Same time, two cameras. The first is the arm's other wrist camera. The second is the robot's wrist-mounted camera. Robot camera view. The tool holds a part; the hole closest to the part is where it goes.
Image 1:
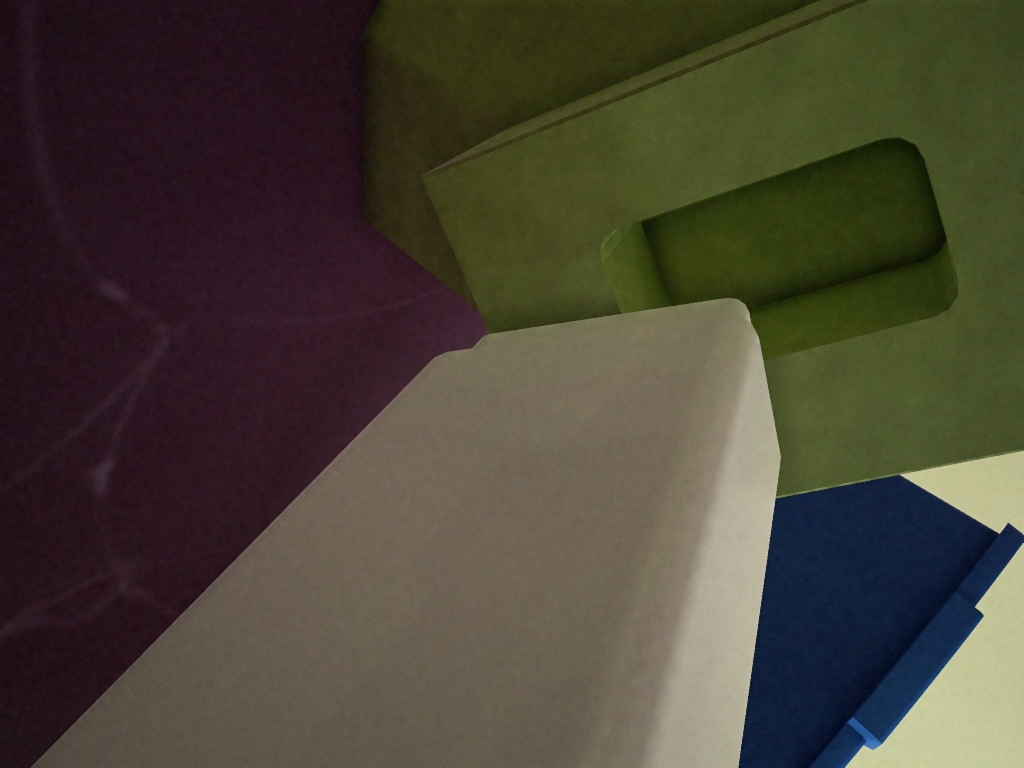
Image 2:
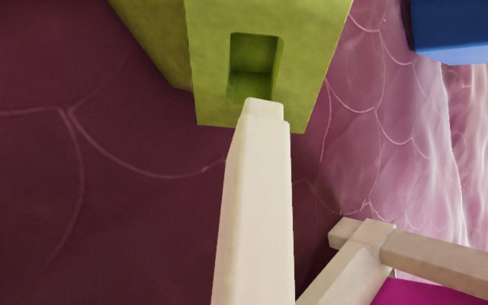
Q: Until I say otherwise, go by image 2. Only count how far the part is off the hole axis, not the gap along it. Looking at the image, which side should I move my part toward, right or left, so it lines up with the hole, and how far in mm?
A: Left, 3.3 mm

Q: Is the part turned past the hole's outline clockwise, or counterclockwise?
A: clockwise

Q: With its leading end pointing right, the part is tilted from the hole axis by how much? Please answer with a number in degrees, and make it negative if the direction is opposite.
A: 0

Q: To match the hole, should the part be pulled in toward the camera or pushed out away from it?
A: Pulled in

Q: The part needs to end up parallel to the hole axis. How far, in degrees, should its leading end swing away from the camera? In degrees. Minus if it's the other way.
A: -1

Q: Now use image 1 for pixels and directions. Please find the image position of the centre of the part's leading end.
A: [617, 379]

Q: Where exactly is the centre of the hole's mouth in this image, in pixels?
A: [770, 271]

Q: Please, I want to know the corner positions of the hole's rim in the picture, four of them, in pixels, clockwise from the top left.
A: [591, 237], [915, 127], [966, 308], [650, 389]

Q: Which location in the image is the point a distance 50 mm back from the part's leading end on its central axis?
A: [480, 637]

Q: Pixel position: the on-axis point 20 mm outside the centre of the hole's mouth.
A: [752, 329]

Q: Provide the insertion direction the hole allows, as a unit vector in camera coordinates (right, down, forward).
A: [0.32, -0.40, 0.86]

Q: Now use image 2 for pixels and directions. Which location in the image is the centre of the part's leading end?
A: [255, 125]

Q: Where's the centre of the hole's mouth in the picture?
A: [251, 74]

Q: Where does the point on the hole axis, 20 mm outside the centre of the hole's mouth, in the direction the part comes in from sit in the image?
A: [249, 109]

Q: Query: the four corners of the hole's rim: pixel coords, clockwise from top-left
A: [226, 31], [285, 36], [271, 107], [225, 103]

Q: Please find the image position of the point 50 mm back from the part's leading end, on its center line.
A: [251, 231]

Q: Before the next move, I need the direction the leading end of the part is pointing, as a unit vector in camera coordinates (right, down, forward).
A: [0.06, -0.83, 0.56]

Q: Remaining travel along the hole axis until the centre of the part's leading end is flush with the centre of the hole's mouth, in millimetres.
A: 12.3 mm

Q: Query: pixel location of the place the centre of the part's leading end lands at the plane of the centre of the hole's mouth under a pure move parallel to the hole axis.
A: [257, 104]

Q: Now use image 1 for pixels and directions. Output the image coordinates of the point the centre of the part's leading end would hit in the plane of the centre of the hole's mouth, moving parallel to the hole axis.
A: [638, 342]

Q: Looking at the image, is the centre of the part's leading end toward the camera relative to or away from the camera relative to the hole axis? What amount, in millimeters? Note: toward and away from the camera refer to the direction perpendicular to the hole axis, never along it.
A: Away, 15.8 mm

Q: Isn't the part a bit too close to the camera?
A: No
